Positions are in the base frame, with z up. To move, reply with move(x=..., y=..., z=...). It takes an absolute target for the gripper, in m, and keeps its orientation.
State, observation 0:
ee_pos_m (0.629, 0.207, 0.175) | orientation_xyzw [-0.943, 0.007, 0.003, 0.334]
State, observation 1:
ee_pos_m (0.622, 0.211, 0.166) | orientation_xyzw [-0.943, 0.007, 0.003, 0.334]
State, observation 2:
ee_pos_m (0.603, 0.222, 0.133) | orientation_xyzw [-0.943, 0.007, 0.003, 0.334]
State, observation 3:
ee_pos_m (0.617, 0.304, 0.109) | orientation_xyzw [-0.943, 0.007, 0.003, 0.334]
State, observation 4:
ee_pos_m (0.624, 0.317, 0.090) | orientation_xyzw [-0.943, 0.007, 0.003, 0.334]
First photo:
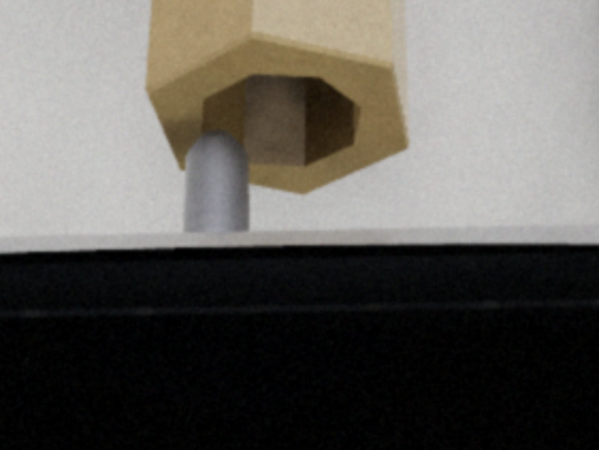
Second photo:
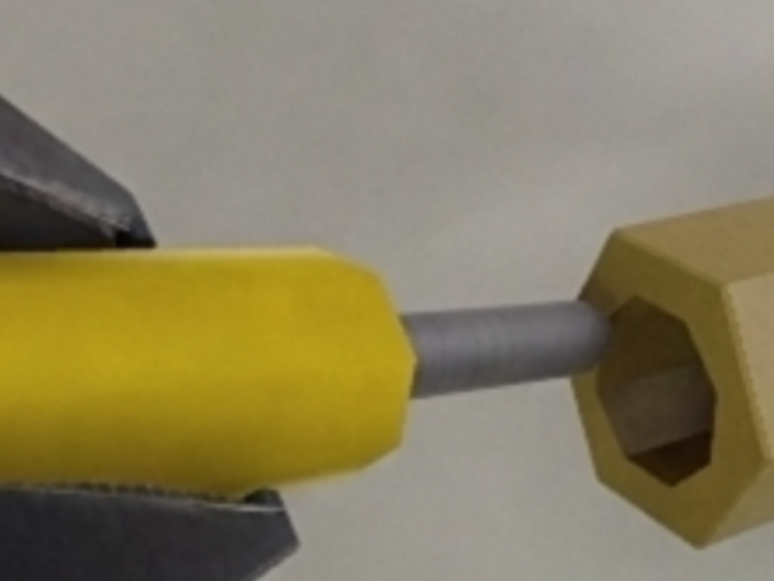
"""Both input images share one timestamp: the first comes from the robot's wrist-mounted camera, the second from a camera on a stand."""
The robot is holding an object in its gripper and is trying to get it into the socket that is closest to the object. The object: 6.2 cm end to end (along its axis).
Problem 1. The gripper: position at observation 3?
(0.617, 0.304, 0.109)
